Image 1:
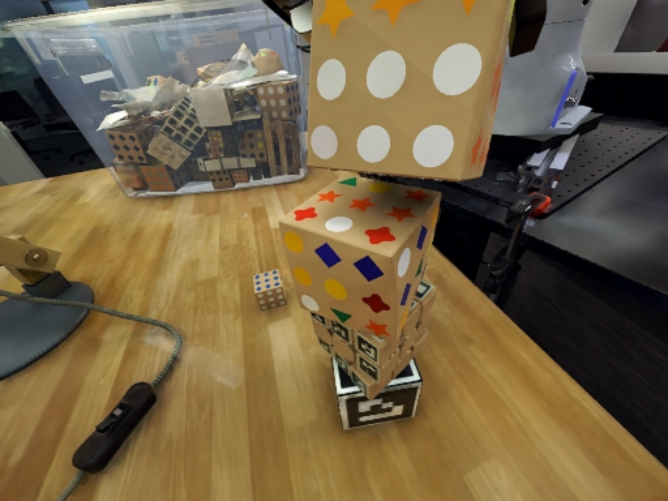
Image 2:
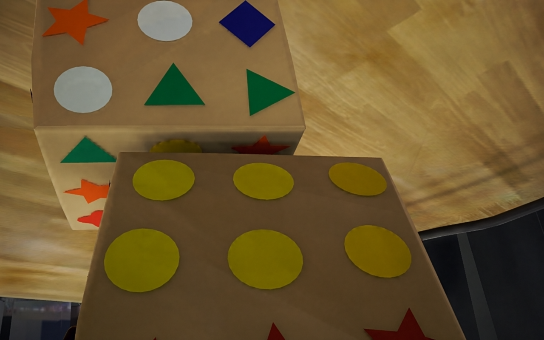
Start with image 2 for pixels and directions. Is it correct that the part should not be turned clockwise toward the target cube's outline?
No
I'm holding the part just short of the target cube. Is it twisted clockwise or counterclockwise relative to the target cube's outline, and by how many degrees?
Counterclockwise, 2 degrees.
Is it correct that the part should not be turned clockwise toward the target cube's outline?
No
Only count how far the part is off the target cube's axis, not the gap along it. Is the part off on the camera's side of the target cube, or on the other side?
the camera's side
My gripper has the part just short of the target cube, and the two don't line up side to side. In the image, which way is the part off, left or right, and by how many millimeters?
Right, 16.8 mm
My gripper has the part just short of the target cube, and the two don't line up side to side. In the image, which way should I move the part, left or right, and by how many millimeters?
Left, 16.8 mm
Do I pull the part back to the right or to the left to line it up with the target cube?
left
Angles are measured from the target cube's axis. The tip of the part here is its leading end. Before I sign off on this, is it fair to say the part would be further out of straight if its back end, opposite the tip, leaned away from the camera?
No
